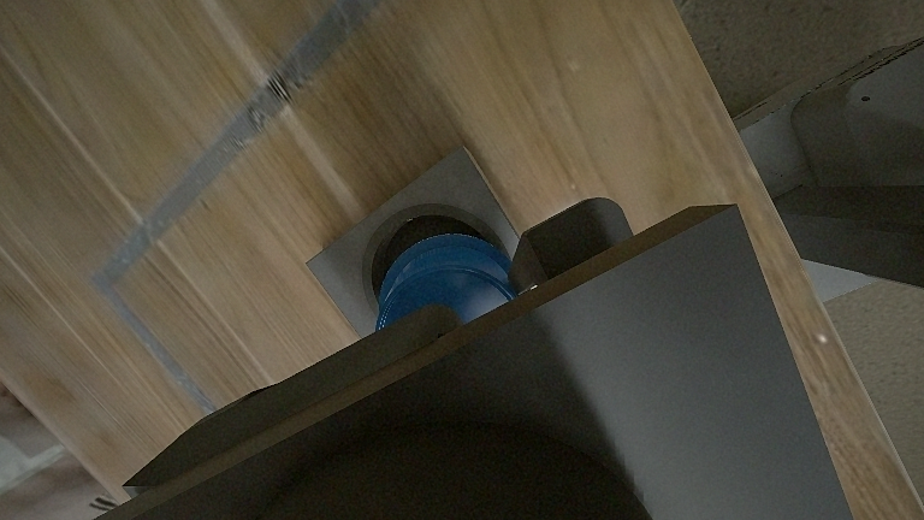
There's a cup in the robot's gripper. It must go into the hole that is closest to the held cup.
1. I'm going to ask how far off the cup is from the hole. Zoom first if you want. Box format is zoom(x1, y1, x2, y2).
zoom(250, 150, 580, 480)
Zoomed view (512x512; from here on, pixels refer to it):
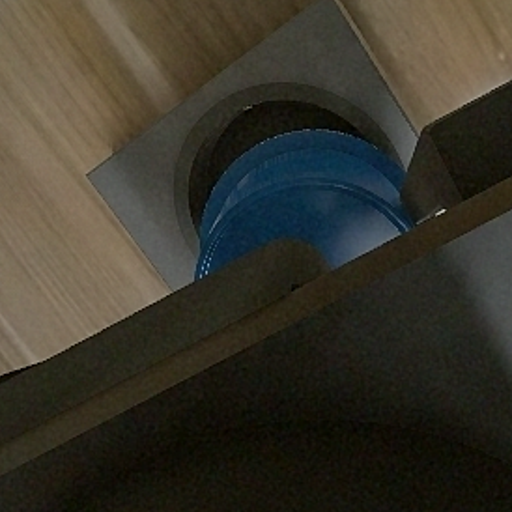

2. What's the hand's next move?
Swing the cup's rear end 11° to the left and 6° toward the bottom of the picture, pivoting on its leading end. Shift the cup 1.34 cm to the left and 0.88 cm toward the top of the picture. Then slide it straight in.
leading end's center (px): (315, 241)
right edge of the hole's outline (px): (394, 212)
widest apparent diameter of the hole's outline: 212 px
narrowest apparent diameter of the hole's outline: 194 px
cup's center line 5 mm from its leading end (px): (315, 245)
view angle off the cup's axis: 18°
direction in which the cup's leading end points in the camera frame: [-0.02, -0.14, 0.99]
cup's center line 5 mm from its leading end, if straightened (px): (312, 247)
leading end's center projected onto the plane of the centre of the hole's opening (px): (320, 230)
